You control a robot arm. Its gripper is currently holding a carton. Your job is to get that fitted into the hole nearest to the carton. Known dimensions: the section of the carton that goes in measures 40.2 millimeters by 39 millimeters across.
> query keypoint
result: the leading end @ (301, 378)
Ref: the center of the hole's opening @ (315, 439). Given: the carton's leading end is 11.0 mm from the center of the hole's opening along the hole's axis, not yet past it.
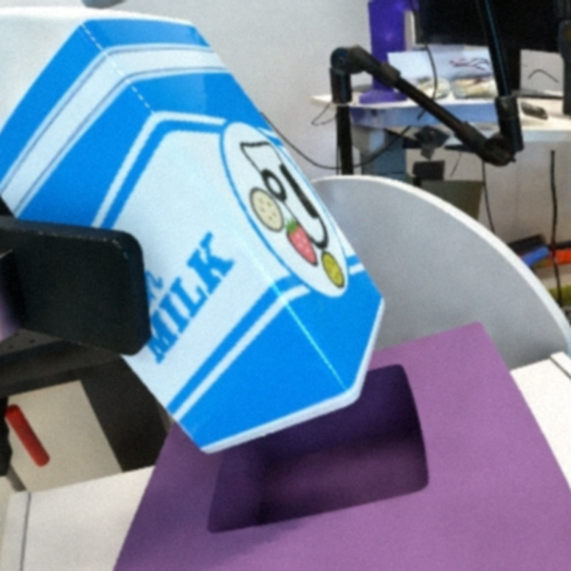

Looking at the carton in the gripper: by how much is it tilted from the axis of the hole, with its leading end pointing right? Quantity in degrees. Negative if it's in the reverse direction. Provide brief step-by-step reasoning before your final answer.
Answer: Leading end at (301, 378)
50 mm back along its center line: (160, 186)
If it were straight, that would be at (206, 158)
The difference has a component of 54.2 px left
At about 5.26 px/mm, that's 54.2 / 5.26 = 10.3 mm
Its tail end leans asin(10.3 / 50) = 12° that way, so its leading end points right
=> 12

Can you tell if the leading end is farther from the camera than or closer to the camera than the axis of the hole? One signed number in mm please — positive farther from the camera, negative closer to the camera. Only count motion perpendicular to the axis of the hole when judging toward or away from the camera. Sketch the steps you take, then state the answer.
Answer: Leading end at (301, 378), hole at (315, 439)
Gap along the axis ≈ 11.0 mm
Pushed straight in, it lands at (317, 417)
Its miss has a component of 19.2 px farther from the camera
Scale that way ≈ 2.58 px/mm
Offset = 19.2 / 2.58 = 7.4 mm
=> 7.4

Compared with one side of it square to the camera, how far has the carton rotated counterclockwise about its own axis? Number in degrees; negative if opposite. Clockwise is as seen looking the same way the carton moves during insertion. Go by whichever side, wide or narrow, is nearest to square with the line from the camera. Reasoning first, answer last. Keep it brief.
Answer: Across its leading end, its midline runs from (237, 404) to (377, 346)
Square to the camera, that would run from (230, 429) to (371, 327)
So it's rolled about 33° clockwise
=> -33

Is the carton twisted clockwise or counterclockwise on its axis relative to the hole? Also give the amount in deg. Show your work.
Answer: Across its leading end, its midline runs from (237, 404) to (377, 346)
Matched to the hole, that would run from (232, 415) to (378, 336)
So it's rolled about 13° clockwise
=> clockwise, 13°

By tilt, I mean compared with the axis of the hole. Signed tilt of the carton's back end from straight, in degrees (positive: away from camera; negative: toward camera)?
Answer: +7°

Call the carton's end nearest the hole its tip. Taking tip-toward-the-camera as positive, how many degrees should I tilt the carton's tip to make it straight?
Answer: -7 degrees
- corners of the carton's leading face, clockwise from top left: (263, 362), (388, 304), (361, 405), (205, 458)
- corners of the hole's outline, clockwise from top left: (236, 406), (404, 359), (434, 487), (201, 535)
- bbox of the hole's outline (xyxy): [201, 359, 434, 535]
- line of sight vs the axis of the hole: 54°
